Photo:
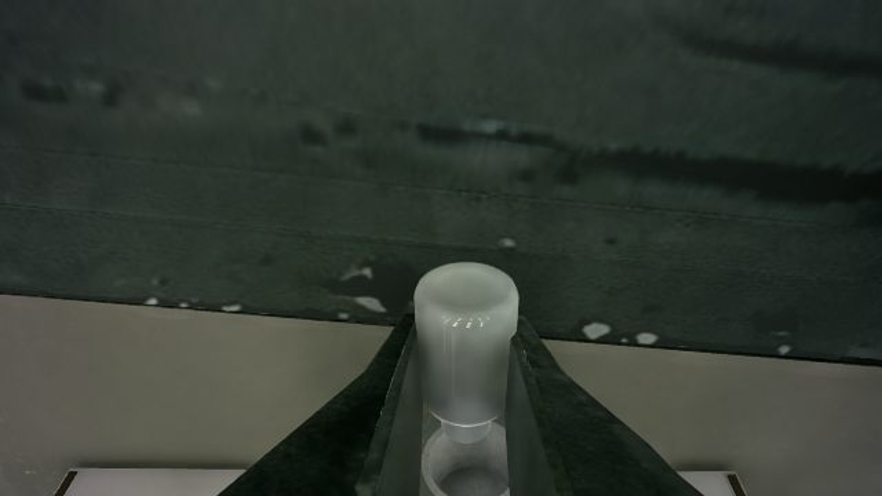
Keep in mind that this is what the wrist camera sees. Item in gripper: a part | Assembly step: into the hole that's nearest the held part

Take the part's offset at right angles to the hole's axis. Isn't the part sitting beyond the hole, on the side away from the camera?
No
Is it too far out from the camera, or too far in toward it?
Too far in toward the camera, 5 mm.
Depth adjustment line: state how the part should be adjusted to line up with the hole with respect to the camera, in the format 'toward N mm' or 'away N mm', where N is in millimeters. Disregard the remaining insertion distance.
away 5 mm
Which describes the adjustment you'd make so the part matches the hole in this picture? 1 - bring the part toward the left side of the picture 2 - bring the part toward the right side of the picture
2
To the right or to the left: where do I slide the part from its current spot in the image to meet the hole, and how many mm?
To the right, 2 mm
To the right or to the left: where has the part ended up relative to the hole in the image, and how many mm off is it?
To the left, 2 mm
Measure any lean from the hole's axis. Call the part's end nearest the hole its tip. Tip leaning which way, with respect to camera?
Toward the camera.
